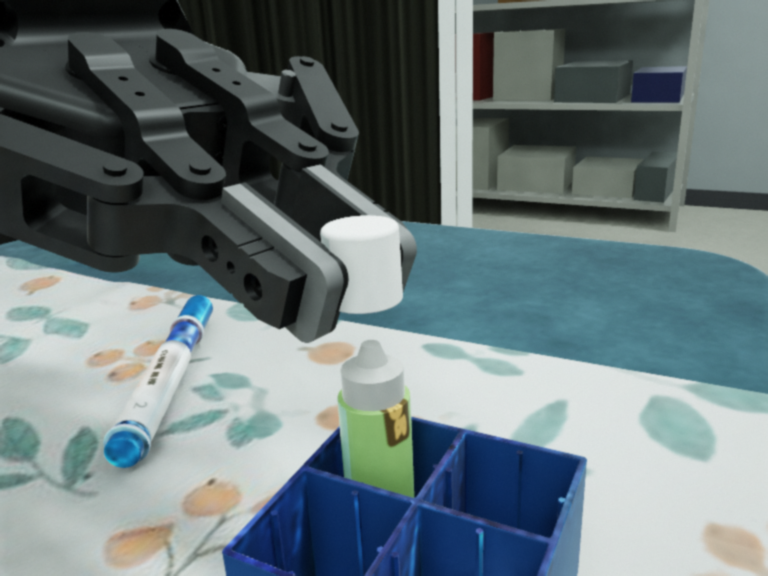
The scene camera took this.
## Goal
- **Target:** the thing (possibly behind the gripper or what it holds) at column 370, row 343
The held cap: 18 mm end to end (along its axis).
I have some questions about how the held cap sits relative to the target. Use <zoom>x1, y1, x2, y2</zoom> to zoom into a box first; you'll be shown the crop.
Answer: <zoom>260, 170, 470, 380</zoom>
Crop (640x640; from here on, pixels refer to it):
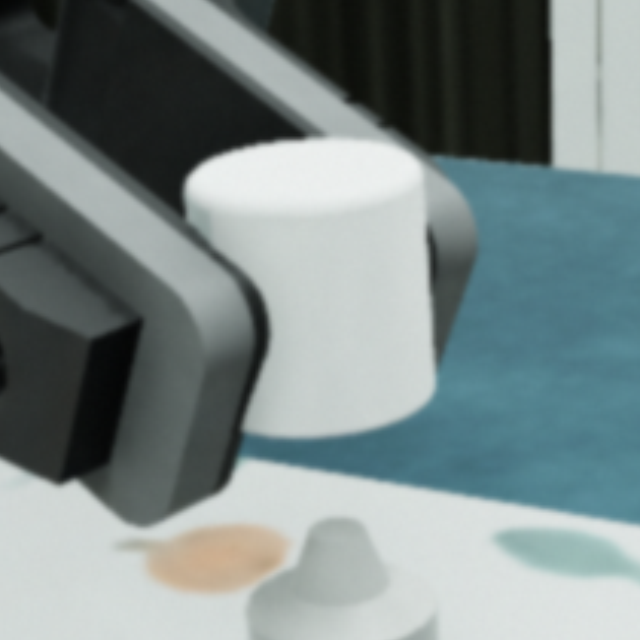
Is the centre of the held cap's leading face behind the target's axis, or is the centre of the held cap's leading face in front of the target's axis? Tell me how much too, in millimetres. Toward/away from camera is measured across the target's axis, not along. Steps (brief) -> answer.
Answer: Lower end at (320, 395), target at (336, 529)
Gap along the axis ≈ 9.9 mm
Pushed straight on, it lands at (327, 510)
Its miss has a component of 20.0 px away from the viewer
Scale that way ≈ 5.59 px/mm
Offset = 20.0 / 5.59 = 3.6 mm
Answer: behind, 3.6 mm
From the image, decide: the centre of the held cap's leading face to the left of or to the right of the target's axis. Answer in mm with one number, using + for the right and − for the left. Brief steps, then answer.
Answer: Lower end at (320, 395), target at (336, 529)
Gap along the axis ≈ 9.9 mm
Pushed straight on, it lands at (327, 510)
Its miss has a component of 8.1 px to the left
Scale that way ≈ 12.75 px/mm
Offset = 8.1 / 12.75 = 0.6 mm
Answer: -0.6
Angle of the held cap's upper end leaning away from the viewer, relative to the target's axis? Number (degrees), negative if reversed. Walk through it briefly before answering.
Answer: If it were straight, the held cap would be seen about 68° from end-on
It's seen about 68° from end-on
Its upper end leans 68 - 68 = 0°
Answer: 0
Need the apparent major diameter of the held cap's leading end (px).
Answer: 230 px
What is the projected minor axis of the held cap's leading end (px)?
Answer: 85 px
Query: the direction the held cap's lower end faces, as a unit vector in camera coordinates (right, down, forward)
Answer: [0.06, 0.93, 0.35]
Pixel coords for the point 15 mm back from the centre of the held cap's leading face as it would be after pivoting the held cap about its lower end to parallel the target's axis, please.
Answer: (309, 210)
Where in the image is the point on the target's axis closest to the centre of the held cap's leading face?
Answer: (329, 412)
